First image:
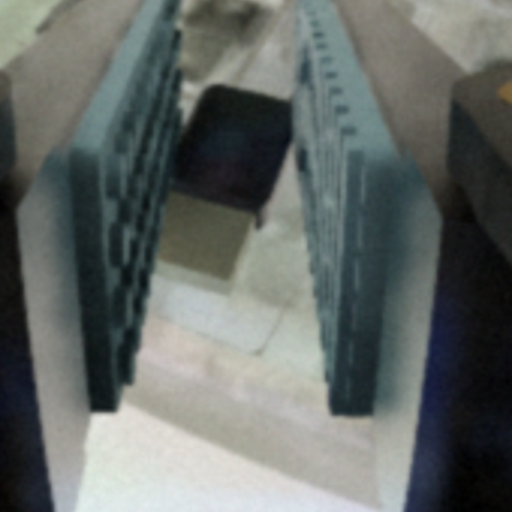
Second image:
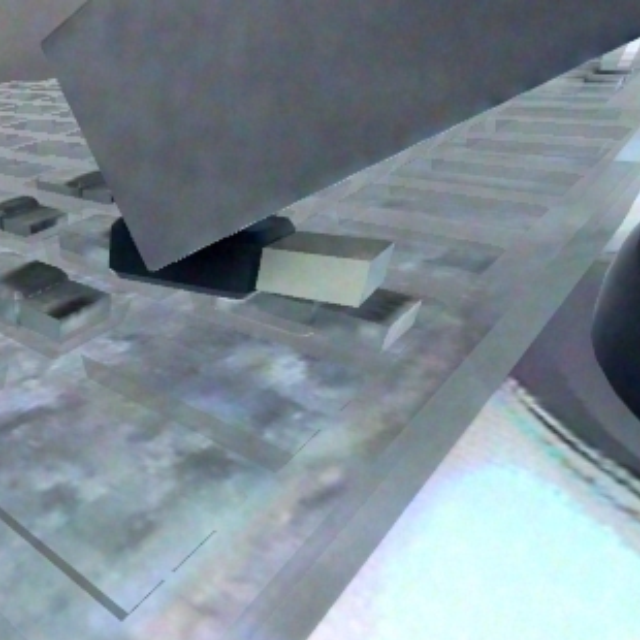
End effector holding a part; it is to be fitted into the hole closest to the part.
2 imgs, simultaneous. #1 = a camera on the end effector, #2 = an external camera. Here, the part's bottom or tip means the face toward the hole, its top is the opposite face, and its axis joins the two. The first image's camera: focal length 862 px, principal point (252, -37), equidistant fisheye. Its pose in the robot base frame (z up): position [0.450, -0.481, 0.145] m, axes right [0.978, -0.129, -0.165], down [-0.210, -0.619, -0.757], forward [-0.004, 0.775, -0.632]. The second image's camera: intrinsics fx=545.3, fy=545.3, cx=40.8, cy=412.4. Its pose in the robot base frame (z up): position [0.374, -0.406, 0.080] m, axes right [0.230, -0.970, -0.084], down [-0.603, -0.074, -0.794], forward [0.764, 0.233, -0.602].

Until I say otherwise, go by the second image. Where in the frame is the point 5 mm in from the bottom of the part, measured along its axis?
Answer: (241, 241)
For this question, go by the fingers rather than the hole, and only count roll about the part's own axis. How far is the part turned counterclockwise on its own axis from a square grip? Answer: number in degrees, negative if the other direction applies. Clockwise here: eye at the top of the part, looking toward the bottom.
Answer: -18
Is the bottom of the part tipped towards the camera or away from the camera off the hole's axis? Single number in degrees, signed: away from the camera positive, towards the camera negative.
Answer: -10
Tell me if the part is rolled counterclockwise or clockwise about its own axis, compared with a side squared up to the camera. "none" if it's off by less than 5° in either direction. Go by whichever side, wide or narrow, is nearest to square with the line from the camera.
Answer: clockwise
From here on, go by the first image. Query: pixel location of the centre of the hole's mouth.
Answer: (251, 235)
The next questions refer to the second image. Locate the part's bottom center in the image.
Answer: (234, 283)
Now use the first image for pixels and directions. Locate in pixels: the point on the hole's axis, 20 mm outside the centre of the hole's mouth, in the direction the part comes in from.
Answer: (225, 154)
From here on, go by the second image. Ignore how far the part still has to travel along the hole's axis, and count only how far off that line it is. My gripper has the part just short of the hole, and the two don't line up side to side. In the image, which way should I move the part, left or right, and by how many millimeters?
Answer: Left, 1.7 mm
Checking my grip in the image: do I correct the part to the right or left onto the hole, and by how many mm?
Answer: Left, 1.7 mm
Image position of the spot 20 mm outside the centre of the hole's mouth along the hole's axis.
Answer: (227, 216)
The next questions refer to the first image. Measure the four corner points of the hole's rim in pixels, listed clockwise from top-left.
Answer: (246, 131), (359, 164), (257, 357), (136, 306)
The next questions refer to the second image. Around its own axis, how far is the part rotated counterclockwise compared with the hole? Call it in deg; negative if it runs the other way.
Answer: 9
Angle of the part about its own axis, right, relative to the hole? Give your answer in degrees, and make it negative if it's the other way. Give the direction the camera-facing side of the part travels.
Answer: 9
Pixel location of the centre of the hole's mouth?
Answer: (209, 362)
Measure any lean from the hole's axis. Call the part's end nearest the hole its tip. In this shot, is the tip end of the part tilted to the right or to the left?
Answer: It's tilted to the left.
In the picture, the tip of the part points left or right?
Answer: left
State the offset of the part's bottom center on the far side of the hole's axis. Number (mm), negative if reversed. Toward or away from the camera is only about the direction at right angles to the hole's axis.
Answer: -2.0
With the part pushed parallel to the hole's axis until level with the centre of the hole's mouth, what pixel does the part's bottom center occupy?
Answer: (222, 371)
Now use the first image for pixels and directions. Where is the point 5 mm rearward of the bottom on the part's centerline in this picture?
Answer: (221, 177)
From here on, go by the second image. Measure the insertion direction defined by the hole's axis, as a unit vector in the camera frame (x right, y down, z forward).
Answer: [0.08, 0.79, 0.60]
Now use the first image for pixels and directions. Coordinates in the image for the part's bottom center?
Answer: (222, 198)
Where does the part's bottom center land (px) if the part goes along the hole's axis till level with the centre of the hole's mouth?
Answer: (238, 246)
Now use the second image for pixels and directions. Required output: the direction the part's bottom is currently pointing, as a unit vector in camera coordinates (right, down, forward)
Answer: [0.00, 0.88, 0.48]
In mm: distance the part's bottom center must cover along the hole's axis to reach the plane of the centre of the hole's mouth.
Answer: 12.6 mm
